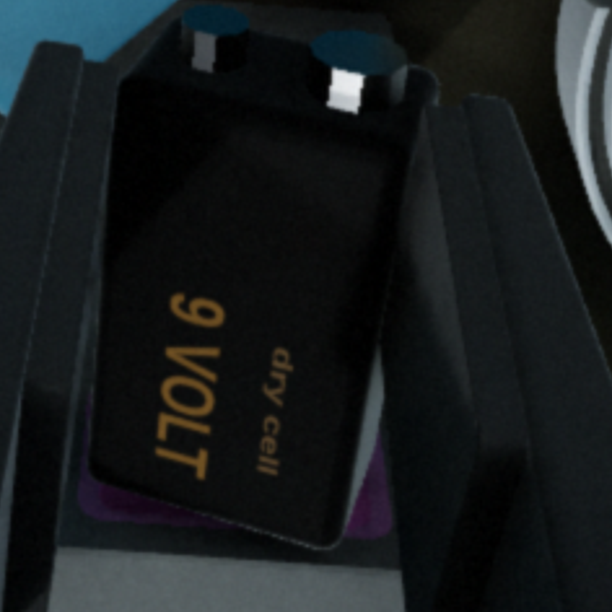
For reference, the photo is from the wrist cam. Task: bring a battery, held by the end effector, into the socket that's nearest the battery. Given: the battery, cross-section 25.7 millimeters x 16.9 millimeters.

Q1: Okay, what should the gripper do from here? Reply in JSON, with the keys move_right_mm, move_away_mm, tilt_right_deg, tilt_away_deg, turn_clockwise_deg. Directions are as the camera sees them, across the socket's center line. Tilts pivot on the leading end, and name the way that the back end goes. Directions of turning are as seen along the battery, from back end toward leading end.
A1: {"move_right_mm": 0.2, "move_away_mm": 2.5, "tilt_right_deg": 0, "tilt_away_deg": 0, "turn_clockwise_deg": -18}
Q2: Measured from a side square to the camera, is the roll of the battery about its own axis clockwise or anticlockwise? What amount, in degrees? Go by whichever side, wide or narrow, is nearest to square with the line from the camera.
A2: Clockwise, 12.2 degrees
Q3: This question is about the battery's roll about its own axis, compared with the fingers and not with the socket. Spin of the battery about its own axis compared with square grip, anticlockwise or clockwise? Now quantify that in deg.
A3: Clockwise, 16.6 degrees
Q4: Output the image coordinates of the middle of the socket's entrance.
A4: (234, 457)
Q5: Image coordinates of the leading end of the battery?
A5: (231, 469)
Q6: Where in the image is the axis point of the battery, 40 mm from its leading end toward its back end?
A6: (276, 118)
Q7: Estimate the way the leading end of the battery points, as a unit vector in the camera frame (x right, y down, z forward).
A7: [-0.09, 0.87, 0.48]
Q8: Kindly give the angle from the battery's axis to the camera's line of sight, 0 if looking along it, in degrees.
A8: 48.7 degrees
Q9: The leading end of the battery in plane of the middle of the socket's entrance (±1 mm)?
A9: Yes
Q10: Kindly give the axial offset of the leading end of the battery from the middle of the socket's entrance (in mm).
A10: 1 mm
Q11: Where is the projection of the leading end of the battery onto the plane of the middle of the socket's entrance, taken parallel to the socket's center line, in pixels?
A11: (230, 473)
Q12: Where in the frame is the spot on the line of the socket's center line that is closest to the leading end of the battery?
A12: (234, 452)
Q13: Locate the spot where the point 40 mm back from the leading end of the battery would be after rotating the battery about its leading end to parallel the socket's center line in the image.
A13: (275, 118)
